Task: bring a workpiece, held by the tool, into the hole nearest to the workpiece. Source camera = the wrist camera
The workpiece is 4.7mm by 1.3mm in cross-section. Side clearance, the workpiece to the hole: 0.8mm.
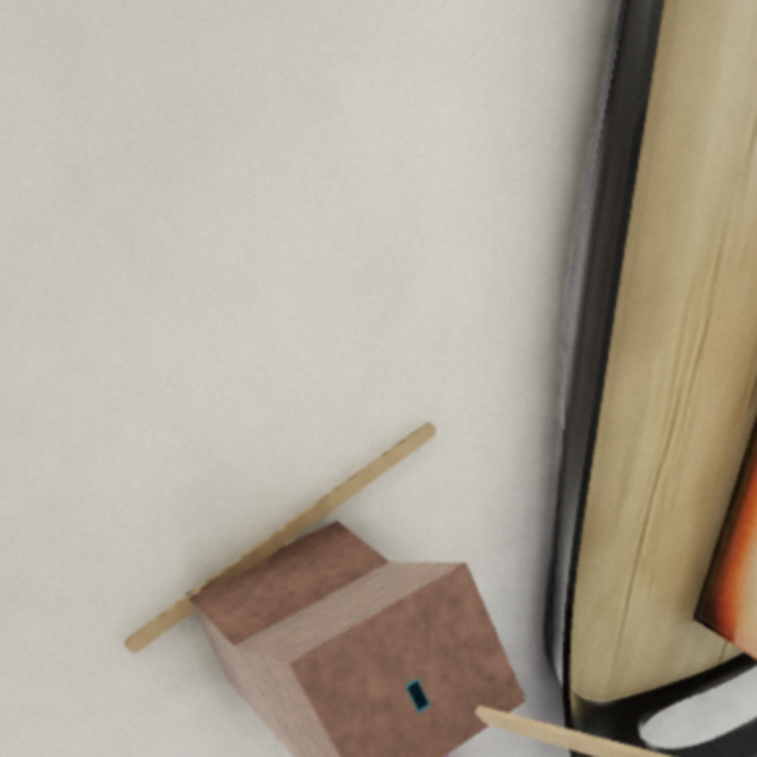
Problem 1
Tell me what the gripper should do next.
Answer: Twist the workpiece 16 deg clockwise, as seen from its tail end. Then slide it straight in.
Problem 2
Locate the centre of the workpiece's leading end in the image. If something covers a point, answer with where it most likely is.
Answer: (480, 714)
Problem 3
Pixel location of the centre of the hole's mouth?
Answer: (418, 695)
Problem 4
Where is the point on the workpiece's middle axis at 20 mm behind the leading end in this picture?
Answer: (535, 729)
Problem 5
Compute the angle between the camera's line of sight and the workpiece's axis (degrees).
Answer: 32
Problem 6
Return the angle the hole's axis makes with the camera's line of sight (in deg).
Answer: 27
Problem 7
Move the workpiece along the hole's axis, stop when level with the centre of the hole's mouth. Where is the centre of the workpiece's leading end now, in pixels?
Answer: (416, 695)
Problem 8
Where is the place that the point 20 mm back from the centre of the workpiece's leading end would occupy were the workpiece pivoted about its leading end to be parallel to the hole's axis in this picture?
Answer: (534, 730)
